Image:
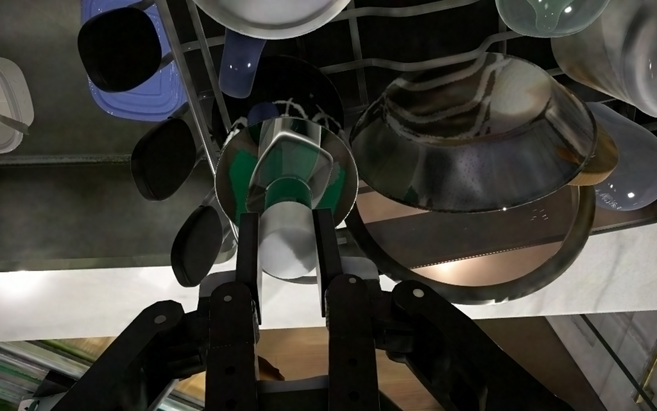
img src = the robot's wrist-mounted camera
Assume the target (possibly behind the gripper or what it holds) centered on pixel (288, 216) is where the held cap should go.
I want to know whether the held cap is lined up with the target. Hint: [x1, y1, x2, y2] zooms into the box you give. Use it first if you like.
[220, 150, 350, 280]
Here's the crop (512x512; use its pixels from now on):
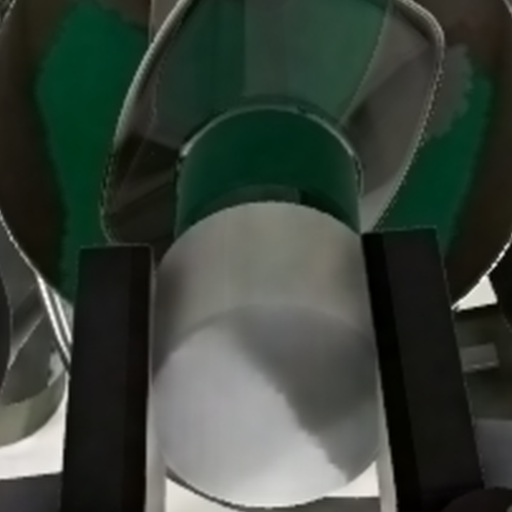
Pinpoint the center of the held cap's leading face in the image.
(269, 302)
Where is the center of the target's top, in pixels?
(267, 260)
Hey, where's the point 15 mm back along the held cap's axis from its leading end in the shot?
(270, 391)
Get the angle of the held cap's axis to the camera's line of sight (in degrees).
33.0°
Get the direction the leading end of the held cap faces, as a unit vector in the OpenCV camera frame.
[-0.08, -0.51, 0.86]
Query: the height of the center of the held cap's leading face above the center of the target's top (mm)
13.7 mm
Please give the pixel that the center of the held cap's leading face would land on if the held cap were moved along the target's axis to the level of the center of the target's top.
(269, 233)
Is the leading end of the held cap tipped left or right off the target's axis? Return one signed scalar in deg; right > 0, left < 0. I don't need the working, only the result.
-0.3
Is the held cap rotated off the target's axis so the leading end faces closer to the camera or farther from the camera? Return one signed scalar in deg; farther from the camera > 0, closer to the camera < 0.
-1.0
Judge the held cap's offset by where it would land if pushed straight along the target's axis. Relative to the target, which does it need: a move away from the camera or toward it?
away
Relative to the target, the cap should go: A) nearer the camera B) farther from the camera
B
